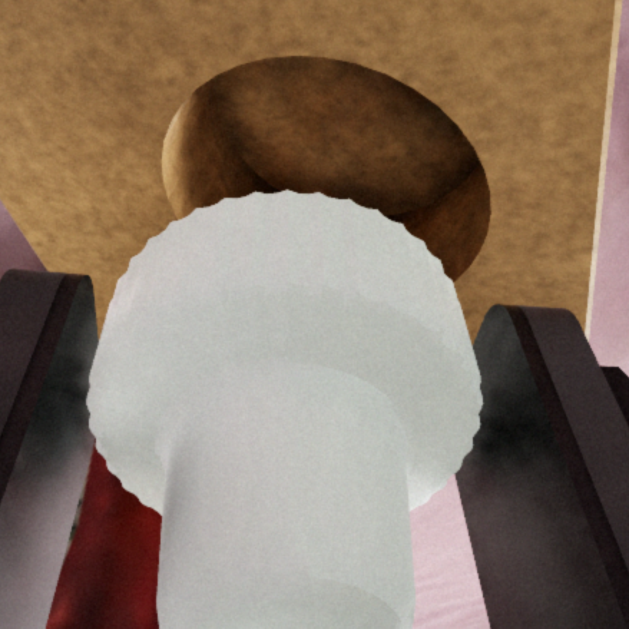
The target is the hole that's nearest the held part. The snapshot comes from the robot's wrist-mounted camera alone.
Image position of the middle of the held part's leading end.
(285, 339)
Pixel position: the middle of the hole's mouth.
(319, 205)
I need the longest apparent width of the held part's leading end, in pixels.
351 px
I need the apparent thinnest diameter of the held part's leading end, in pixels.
267 px
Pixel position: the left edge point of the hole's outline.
(161, 157)
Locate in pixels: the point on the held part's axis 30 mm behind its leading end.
(286, 591)
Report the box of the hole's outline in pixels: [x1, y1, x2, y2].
[162, 56, 490, 313]
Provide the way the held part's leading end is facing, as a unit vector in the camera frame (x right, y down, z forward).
[-0.02, -0.57, 0.82]
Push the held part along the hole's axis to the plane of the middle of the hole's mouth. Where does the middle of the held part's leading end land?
(317, 236)
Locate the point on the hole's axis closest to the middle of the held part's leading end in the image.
(287, 309)
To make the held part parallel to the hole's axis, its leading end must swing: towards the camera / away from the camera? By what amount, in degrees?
towards, 15 degrees
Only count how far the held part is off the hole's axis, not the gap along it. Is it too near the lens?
No
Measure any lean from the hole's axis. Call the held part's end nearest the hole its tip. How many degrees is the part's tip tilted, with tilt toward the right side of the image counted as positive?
-11°
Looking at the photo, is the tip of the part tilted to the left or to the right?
To the left.
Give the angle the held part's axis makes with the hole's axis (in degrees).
19 degrees
